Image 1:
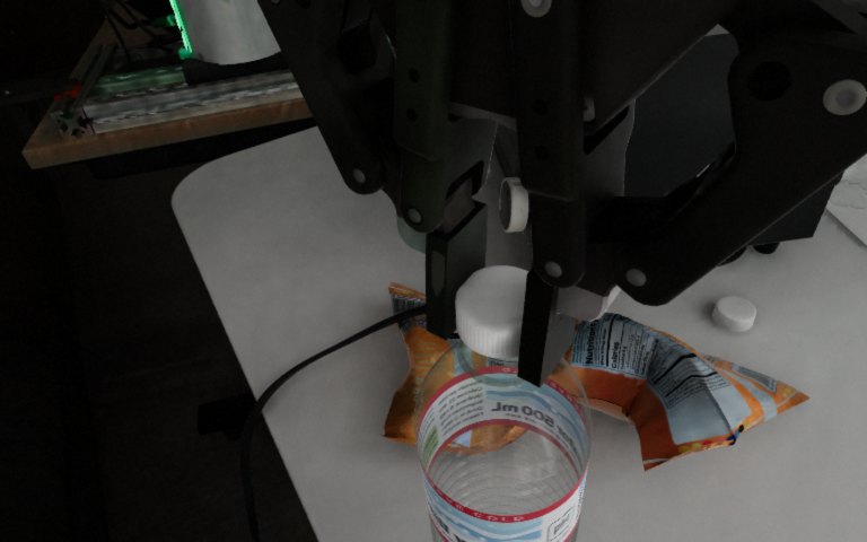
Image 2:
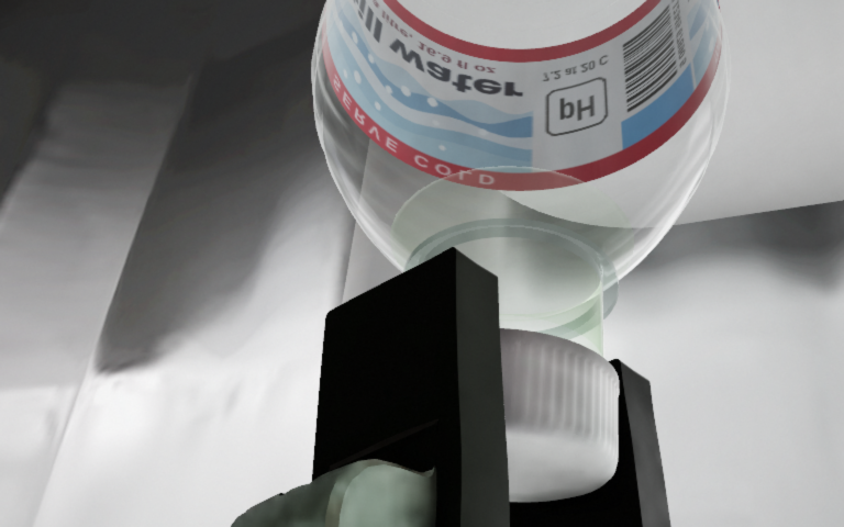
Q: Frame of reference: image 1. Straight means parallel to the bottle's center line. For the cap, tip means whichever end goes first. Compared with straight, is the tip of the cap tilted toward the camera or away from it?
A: The tip is tilted 4° away from the camera.
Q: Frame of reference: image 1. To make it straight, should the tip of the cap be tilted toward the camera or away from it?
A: The tip should be tilted 4° toward the camera.
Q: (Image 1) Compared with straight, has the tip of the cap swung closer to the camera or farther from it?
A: farther
